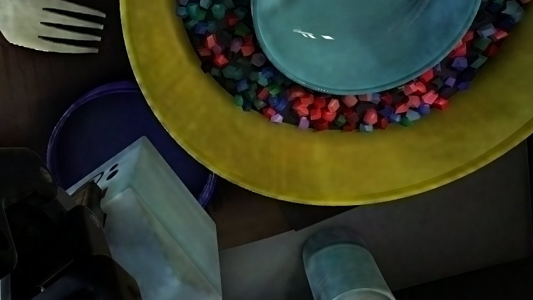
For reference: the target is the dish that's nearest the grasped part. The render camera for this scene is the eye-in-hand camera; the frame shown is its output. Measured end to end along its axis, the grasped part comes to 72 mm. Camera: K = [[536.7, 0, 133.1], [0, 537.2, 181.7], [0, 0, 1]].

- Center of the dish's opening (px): (130,169)
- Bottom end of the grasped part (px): (131,213)
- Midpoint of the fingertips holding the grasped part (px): (119,255)
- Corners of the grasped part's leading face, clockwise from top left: (49,202), (145,132), (216,224), (119,284)
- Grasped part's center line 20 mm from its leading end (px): (126,234)
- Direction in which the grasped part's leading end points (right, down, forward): [0.10, -0.35, 0.93]
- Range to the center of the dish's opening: 29.0 cm
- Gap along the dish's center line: 68.7 mm
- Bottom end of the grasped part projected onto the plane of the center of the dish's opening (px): (146,143)
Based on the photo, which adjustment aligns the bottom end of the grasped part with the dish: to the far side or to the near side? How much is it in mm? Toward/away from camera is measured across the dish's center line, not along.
Far side, 17.4 mm
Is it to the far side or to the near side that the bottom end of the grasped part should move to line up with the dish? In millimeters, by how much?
Far side, 17.4 mm
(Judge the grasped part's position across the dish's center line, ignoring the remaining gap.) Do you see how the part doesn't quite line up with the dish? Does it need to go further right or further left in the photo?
It needs to go further left.
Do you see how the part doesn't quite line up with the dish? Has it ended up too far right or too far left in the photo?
It's ended up too far right.
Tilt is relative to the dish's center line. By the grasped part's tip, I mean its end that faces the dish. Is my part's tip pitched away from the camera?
Yes.
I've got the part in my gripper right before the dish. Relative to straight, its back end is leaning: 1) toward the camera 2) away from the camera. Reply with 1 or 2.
1
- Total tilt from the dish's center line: 8°
